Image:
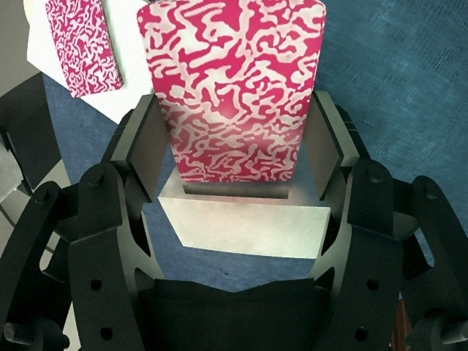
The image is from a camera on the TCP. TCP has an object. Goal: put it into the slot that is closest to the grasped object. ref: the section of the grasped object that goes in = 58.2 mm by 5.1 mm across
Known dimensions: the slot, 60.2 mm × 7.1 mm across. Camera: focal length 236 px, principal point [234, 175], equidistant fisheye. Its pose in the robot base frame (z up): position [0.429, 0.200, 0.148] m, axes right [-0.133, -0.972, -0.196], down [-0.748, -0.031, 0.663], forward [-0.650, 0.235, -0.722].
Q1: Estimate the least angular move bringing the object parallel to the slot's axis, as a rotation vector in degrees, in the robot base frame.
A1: [0, 9, 8]
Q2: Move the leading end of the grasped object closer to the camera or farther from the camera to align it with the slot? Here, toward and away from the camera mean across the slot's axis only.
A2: closer
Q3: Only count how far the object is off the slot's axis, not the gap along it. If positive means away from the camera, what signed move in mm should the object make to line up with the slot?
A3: -3.9 mm
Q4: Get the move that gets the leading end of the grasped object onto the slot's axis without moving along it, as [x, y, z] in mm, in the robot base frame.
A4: [0.0, 2.6, 5.0]
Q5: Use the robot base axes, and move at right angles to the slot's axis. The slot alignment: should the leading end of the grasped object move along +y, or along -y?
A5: +y
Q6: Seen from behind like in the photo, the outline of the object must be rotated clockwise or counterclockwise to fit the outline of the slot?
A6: clockwise
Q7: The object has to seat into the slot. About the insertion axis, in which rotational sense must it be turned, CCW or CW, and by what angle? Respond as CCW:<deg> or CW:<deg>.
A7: CW:10
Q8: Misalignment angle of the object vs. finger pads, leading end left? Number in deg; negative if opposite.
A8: 0
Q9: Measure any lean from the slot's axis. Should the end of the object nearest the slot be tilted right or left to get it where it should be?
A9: right
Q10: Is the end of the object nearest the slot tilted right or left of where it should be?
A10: left
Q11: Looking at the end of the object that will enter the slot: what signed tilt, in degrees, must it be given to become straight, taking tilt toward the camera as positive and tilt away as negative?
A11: 11°
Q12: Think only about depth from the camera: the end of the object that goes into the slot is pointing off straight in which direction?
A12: Away from the camera
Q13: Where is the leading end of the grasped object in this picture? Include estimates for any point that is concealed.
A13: [236, 179]
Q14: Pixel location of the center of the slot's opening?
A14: [230, 191]
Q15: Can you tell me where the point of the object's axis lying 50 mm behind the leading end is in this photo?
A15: [234, 97]
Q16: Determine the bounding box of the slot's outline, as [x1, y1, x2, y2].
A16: [177, 184, 288, 199]
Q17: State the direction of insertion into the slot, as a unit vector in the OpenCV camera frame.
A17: [0.13, 0.75, 0.65]
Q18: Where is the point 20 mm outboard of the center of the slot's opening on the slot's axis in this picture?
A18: [224, 161]
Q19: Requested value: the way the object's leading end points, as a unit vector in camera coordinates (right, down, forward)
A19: [0.03, 0.62, 0.78]
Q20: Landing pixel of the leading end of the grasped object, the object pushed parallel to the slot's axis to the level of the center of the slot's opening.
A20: [237, 185]
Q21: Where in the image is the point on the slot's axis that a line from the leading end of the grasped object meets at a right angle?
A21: [229, 185]
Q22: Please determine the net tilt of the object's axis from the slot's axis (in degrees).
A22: 12°
